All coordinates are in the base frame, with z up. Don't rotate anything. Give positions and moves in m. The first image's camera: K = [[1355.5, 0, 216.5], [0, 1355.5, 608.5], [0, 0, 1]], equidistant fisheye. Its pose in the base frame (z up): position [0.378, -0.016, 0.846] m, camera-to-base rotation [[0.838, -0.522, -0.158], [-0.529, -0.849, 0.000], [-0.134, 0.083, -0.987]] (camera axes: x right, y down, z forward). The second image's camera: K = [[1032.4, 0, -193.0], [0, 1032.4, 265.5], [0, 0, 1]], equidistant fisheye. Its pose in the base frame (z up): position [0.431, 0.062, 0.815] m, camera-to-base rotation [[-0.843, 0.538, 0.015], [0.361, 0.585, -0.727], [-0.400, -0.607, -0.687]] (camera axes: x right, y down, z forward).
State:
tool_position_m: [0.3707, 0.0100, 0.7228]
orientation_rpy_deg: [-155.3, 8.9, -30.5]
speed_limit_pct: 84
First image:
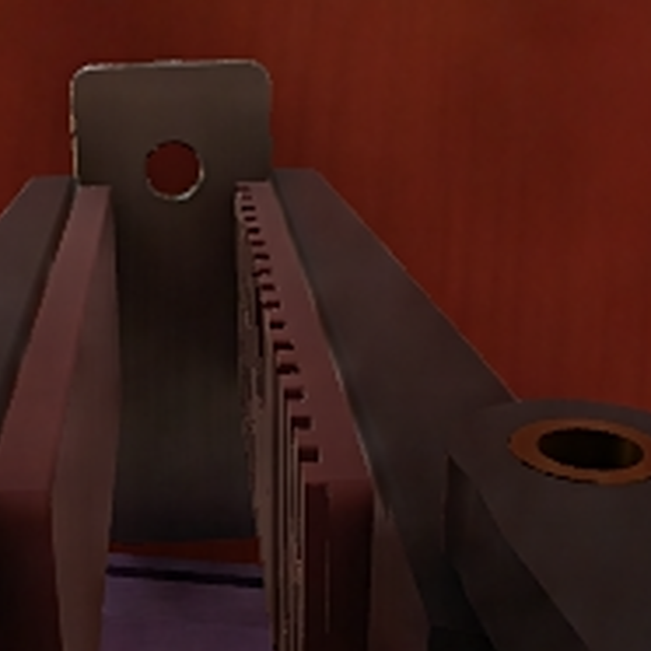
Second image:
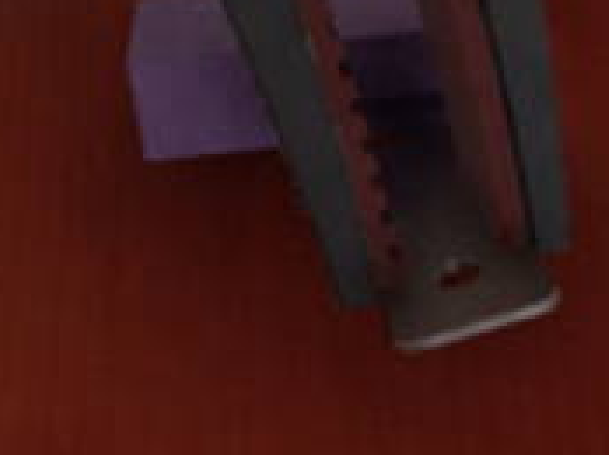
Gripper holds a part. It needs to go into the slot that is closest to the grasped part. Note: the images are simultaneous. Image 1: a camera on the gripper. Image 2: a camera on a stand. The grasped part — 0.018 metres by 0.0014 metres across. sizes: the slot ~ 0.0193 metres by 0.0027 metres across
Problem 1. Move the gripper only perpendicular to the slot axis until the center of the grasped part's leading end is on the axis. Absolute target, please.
[0.3708, 0.0078, 0.7274]
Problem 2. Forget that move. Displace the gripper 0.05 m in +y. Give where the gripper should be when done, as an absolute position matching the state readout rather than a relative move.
[0.3707, 0.0600, 0.7228]
